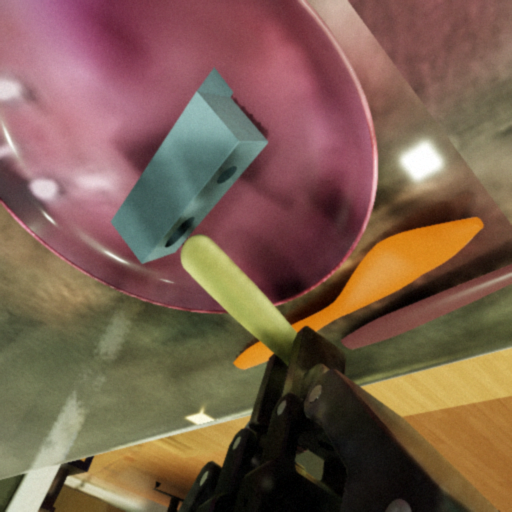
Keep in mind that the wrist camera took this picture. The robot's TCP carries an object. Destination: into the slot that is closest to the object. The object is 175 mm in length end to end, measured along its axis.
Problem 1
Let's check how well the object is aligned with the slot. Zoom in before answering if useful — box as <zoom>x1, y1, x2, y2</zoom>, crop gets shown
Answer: <zoom>90, 160, 340, 410</zoom>
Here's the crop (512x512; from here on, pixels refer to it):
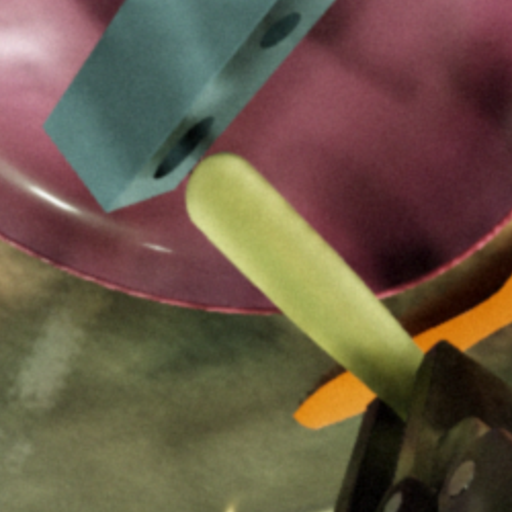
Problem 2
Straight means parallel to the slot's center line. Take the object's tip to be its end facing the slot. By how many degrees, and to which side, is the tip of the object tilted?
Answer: 6° to the left
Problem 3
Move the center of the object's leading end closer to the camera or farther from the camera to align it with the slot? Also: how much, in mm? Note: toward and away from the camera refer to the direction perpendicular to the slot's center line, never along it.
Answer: Closer, 2.0 mm
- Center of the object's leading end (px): (196, 168)
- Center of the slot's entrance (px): (183, 148)
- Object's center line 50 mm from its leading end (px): (360, 337)
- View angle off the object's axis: 72°
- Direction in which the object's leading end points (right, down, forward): [-0.70, -0.69, 0.16]
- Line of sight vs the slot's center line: 72°
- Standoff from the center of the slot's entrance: 4.5 mm
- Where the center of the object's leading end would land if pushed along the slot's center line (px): (183, 152)
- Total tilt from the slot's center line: 6°
